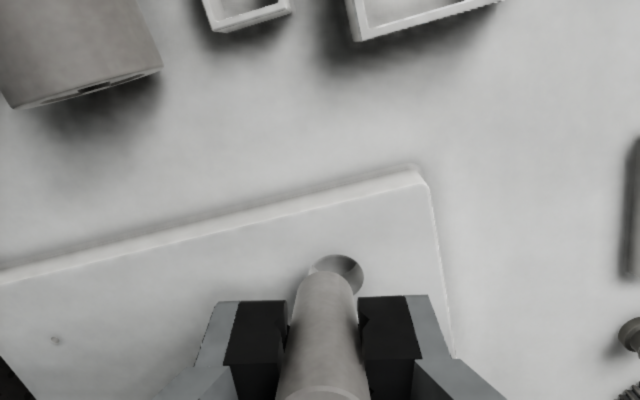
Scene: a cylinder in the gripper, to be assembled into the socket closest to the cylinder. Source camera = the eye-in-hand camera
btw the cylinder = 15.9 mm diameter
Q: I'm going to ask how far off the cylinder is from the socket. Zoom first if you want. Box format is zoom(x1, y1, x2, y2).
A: zoom(210, 180, 430, 400)
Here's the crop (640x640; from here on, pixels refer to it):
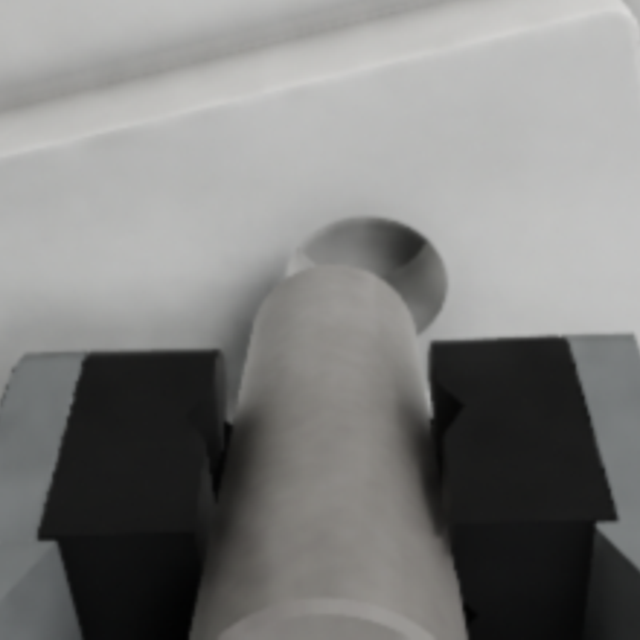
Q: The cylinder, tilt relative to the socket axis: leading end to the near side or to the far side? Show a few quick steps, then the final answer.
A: If it were straight, the cylinder would be seen about 38° from end-on
It's seen about 24° from end-on
Its rear end leans 38 - 24 = 14° to the near side, so its leading end points to the far side
Answer: far side
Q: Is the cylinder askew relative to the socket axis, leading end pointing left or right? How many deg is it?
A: 0°
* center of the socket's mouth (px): [365, 287]
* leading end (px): [333, 341]
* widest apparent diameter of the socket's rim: 161 px
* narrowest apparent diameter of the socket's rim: 132 px
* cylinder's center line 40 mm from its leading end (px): [329, 622]
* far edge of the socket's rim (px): [367, 353]
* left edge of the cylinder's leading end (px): [251, 343]
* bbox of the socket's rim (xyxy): [286, 219, 445, 351]
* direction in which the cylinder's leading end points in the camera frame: [0.02, -0.15, 0.99]
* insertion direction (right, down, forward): [0.01, -0.40, 0.92]
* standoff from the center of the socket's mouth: 8.9 mm
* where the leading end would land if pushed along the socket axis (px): [333, 286]
